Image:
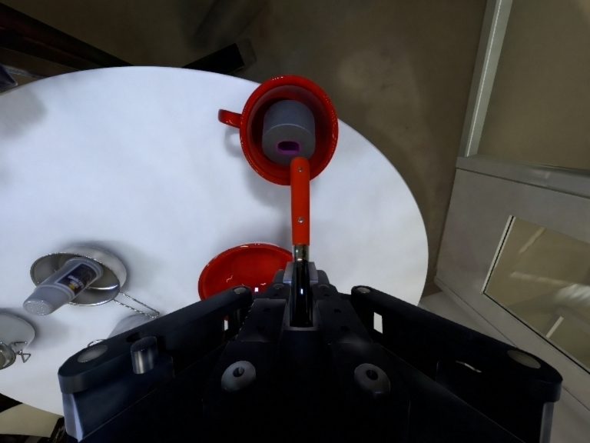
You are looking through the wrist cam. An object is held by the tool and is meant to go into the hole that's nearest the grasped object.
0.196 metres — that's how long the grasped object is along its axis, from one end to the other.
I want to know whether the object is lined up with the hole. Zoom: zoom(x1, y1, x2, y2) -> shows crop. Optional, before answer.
zoom(250, 120, 360, 230)
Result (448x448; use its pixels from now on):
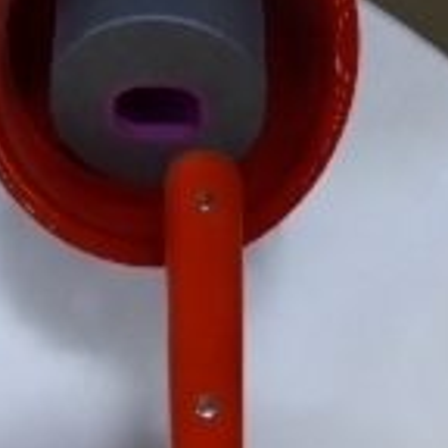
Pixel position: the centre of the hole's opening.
(157, 113)
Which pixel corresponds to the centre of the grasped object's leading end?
(202, 157)
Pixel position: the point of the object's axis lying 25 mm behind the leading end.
(203, 243)
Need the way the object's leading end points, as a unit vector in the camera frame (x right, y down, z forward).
[0.00, -0.91, 0.42]
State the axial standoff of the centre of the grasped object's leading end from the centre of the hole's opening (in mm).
11.9
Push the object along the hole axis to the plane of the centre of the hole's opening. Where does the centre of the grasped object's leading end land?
(202, 119)
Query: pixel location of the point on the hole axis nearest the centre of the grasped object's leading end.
(156, 151)
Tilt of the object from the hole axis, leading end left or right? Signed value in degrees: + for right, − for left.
-1
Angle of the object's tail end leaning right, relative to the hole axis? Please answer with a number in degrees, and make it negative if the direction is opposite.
+1
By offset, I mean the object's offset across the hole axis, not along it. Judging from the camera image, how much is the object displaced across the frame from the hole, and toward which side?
11.0 mm toward the right
